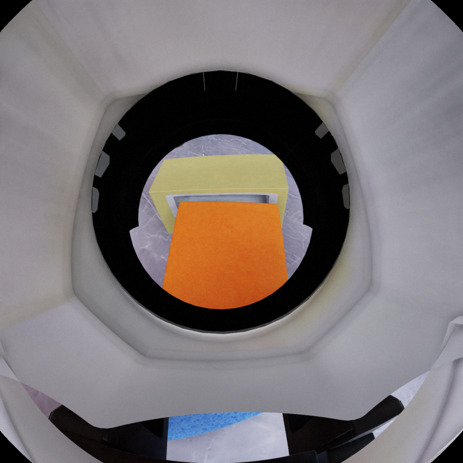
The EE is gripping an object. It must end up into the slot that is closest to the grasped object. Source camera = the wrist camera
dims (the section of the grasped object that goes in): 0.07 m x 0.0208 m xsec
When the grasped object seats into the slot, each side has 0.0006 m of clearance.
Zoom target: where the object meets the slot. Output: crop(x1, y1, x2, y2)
crop(120, 160, 290, 330)
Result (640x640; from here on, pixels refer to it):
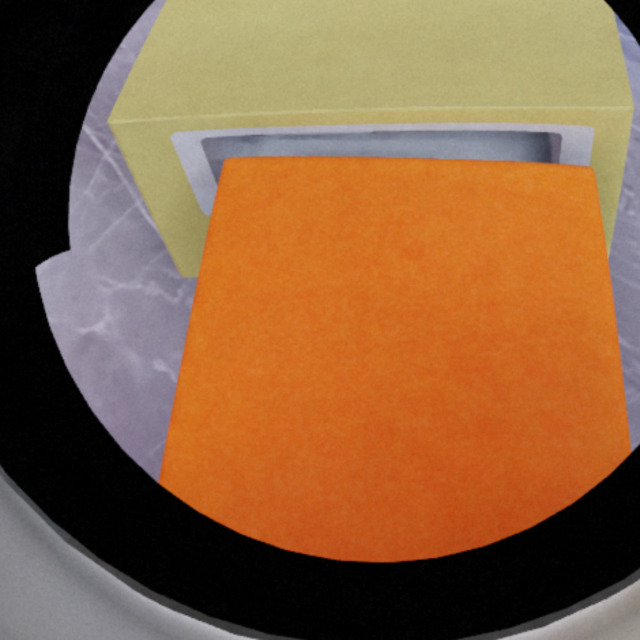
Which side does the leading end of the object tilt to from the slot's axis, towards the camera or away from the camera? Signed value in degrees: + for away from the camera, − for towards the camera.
0
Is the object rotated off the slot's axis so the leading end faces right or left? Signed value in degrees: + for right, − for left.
-2
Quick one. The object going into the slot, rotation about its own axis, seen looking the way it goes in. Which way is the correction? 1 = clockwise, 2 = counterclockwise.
2
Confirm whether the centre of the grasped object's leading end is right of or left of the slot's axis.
right
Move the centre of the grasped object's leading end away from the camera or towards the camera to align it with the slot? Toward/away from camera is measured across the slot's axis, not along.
away
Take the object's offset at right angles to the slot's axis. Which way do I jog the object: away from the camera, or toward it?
away
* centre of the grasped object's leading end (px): [409, 190]
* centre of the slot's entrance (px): [380, 171]
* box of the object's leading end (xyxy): [226, 150, 594, 230]
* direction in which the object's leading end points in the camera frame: [0.03, -0.79, 0.61]
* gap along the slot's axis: 5.1 mm
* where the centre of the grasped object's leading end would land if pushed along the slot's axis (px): [410, 172]
